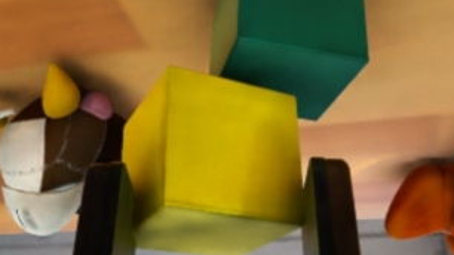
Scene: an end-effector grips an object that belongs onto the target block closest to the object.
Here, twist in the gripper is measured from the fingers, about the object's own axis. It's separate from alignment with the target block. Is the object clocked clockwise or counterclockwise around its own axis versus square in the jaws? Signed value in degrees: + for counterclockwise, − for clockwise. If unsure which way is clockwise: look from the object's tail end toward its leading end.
-27
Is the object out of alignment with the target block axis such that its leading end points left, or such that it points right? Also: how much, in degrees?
3° left
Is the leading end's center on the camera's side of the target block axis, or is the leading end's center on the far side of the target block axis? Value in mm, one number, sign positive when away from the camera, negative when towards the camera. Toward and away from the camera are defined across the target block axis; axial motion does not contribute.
-1
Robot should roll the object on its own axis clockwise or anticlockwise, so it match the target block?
anticlockwise
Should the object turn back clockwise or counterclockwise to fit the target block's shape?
counterclockwise
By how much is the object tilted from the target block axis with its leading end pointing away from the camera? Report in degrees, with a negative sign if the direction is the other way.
0
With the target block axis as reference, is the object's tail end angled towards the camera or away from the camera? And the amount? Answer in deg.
0°
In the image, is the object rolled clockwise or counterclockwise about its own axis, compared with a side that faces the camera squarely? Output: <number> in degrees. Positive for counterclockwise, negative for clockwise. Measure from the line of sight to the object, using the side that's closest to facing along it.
-25
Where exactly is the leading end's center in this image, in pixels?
[206, 110]
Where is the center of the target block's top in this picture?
[282, 85]
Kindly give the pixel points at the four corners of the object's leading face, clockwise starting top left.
[168, 62], [296, 94], [234, 147], [123, 125]
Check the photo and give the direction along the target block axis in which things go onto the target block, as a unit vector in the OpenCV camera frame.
[0.05, -0.89, 0.44]
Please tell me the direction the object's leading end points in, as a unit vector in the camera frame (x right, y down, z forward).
[-0.01, -0.89, 0.45]
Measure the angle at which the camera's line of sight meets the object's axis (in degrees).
61
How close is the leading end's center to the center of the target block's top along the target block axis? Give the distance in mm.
8 mm
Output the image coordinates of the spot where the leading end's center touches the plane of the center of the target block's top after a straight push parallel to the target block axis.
[207, 81]
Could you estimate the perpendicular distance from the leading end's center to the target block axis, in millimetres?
17
